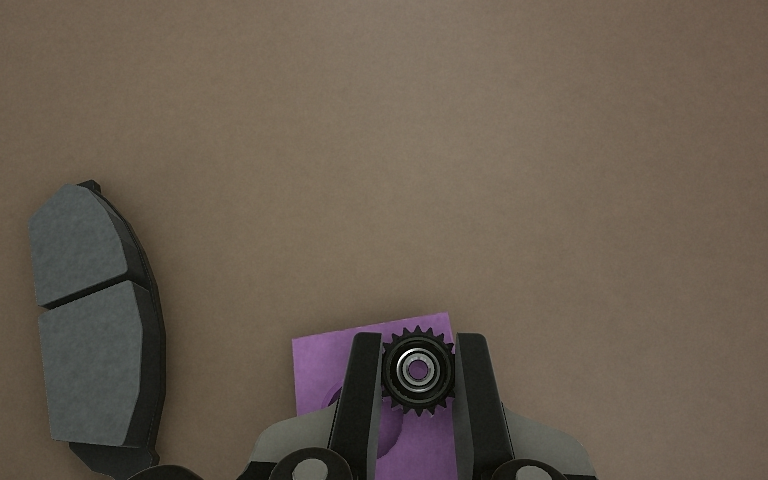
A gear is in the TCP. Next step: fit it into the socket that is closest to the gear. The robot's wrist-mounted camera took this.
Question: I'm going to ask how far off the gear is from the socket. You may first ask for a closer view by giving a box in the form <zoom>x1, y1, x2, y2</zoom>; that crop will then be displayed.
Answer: <zoom>300, 120, 660, 480</zoom>
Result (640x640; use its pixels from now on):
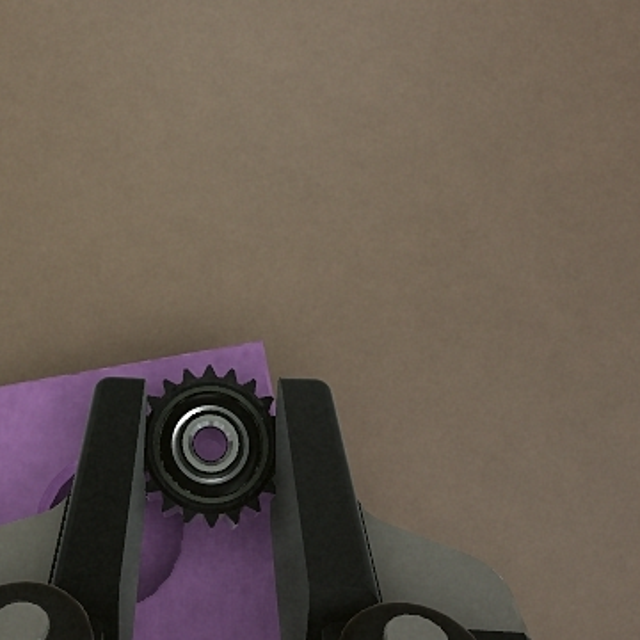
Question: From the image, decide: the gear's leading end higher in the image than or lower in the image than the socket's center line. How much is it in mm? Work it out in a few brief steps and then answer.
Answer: Leading end at (208, 455), socket at (108, 527)
Gap along the axis ≈ 10.2 mm
Pushed straight in, it lands at (212, 466)
Its miss has a component of 59.7 px up in the image
Scale that way ≈ 7.14 px/mm
Offset = 59.7 / 7.14 = 8.4 mm
So: higher, 8.4 mm
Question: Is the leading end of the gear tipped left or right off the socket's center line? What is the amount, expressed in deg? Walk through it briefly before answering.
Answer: Leading end at (208, 455)
10 mm back along its center line: (210, 444)
If it were straight, that would be at (203, 443)
The difference has a component of 6.6 px right
At about 7.91 px/mm, that's 6.6 / 7.91 = 0.8 mm
Its back end leans asin(0.8 / 10) = 5° that way, so its leading end points left
So: left, 5 degrees
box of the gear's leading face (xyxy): [135, 383, 282, 533]
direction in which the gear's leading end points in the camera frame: [0.04, 0.39, 0.92]
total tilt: 5 degrees
